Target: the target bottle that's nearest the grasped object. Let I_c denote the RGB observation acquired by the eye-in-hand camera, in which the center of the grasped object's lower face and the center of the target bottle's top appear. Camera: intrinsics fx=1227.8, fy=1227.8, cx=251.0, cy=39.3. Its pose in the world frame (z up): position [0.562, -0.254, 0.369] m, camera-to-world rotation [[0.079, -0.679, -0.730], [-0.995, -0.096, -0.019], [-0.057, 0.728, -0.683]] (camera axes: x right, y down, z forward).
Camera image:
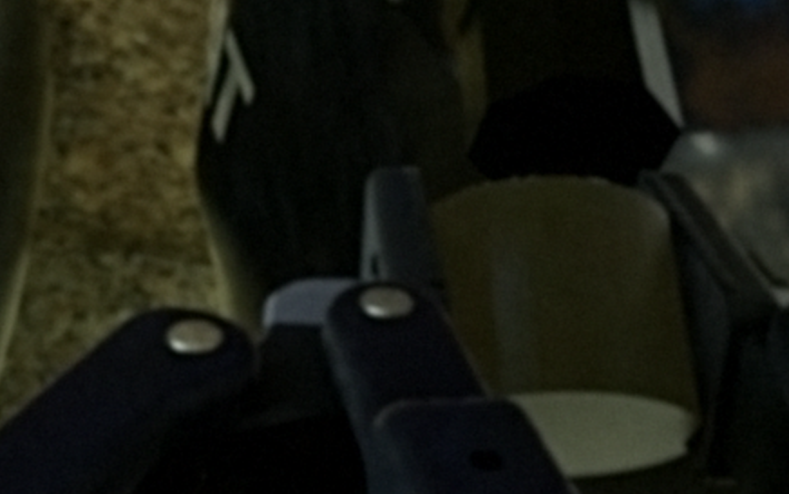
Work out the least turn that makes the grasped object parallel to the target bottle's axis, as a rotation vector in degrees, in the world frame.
[-2, 9, 0]
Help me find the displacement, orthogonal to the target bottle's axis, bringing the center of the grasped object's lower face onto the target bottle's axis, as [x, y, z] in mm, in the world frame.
[6.9, -4.1, 0.0]
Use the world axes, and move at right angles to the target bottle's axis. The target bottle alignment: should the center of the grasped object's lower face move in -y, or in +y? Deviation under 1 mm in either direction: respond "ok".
-y
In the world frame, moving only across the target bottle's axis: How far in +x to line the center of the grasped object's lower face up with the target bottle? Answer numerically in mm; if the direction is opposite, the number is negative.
6.9
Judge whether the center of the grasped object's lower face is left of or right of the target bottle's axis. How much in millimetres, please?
Left, 6.1 mm
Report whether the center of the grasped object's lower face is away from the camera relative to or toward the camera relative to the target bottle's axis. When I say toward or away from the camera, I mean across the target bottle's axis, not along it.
Away
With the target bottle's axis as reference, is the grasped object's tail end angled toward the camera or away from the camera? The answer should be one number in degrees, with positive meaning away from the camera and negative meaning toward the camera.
9
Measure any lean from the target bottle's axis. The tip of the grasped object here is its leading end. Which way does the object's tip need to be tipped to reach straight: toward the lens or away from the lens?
Away from the lens, by 9°.
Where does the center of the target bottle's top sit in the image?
[573, 144]
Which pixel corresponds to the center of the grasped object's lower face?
[535, 233]
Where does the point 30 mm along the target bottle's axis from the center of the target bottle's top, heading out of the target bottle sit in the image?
[606, 358]
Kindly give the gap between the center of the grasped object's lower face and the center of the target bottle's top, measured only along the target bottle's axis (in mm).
9.3 mm
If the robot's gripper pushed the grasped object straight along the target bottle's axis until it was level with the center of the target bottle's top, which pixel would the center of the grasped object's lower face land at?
[528, 173]
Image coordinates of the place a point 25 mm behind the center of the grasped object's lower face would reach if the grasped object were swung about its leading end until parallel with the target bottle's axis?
[558, 420]
